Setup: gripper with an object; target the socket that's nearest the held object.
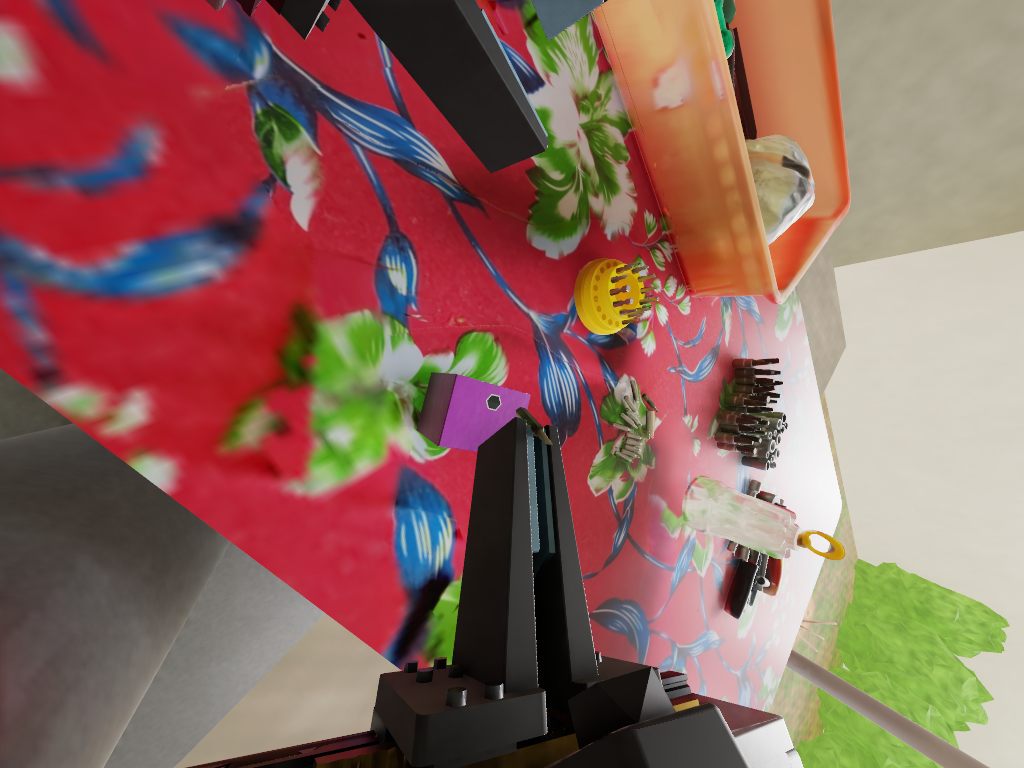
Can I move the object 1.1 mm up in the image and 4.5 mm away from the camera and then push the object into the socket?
Not yet. Tilt the object's rear end 18° up in the image and 6° away from the camera, pivoting on its leading end. Then make that move, and guide it straight in.

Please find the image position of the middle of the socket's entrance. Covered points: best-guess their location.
(493,402)

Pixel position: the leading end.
(520,411)

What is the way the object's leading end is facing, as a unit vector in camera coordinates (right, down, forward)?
[-0.33, -0.32, 0.89]

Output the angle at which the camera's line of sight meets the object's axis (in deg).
32°

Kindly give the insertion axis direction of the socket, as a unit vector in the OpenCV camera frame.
[-0.51, -0.05, 0.86]

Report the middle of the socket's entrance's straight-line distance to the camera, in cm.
14.7 cm

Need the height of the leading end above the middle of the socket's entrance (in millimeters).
31.5 mm

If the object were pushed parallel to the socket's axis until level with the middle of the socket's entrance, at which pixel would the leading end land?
(485,402)

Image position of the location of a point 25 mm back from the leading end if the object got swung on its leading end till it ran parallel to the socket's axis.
(563,421)

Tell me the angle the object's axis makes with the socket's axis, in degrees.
19°
